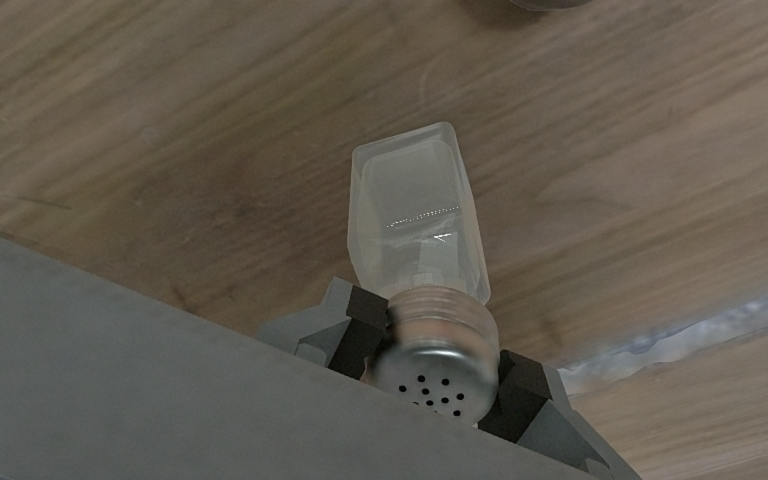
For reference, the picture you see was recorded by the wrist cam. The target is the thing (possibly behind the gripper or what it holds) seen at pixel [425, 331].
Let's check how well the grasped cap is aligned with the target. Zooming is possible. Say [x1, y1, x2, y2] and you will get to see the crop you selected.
[280, 240, 520, 480]
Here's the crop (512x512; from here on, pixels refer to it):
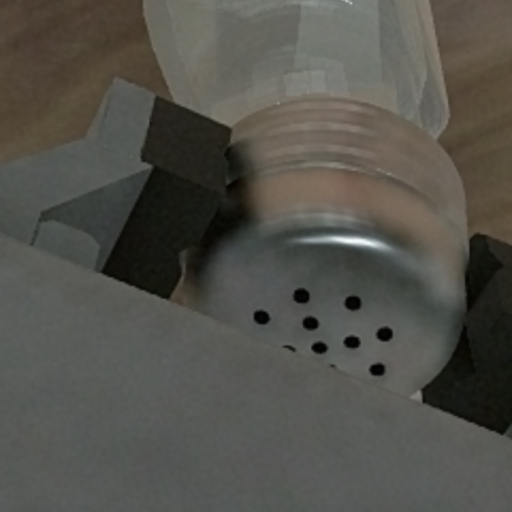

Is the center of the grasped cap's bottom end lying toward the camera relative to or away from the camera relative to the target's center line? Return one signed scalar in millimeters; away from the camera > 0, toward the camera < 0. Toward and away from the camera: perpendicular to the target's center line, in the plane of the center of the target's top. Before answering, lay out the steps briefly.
Leading end at (328, 207), target at (309, 195)
Gap along the axis ≈ 2.0 mm
Pushed straight on, it lands at (327, 196)
Its miss has a component of 2.5 px away from the camera
Scale that way ≈ 6.32 px/mm
Offset = 2.5 / 6.32 = 0.4 mm
=> 0.4

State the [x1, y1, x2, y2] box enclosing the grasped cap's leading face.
[195, 97, 465, 305]

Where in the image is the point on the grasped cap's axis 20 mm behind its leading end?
(320, 330)

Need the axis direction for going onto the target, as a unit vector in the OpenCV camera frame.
[0.01, -0.52, 0.85]

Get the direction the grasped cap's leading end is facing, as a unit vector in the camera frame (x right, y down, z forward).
[0.11, -0.52, 0.85]

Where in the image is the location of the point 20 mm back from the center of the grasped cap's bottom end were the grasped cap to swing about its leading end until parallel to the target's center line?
(339, 330)

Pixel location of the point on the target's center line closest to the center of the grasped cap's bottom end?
(310, 206)
